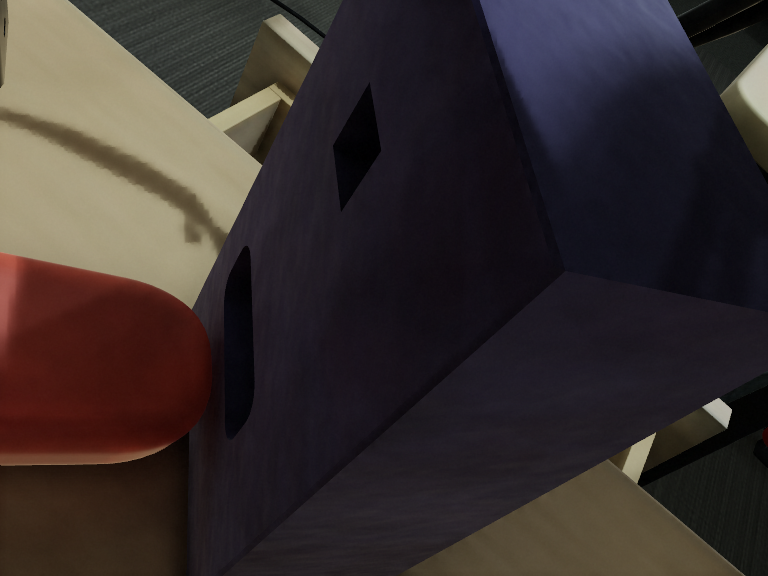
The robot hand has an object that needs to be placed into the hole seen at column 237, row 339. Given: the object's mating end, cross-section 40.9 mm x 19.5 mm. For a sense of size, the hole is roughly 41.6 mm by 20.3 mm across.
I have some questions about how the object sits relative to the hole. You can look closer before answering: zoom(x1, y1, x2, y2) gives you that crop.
zoom(0, 116, 460, 576)
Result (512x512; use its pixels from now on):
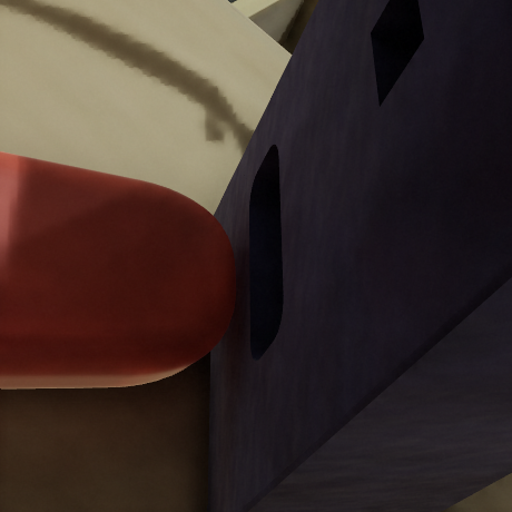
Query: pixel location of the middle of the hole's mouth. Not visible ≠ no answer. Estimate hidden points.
(264, 248)
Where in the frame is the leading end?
(221, 289)
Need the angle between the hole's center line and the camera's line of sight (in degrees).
75°
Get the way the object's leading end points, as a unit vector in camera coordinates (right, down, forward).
[0.78, 0.17, 0.61]
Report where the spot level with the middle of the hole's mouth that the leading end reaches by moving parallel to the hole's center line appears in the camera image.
(234, 290)
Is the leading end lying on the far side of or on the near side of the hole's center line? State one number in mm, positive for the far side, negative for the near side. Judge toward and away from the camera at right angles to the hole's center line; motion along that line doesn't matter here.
19.7
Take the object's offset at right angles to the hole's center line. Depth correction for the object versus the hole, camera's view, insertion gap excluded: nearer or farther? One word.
nearer
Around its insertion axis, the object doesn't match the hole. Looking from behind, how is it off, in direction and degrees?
Clockwise by 6°
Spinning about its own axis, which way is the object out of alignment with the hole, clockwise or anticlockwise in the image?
It's out clockwise.
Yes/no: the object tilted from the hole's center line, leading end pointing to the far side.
Yes
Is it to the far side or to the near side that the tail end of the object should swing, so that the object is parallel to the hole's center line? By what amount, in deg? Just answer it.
Far side, 12°
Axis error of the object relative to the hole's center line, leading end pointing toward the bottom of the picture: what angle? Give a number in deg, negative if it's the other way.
1
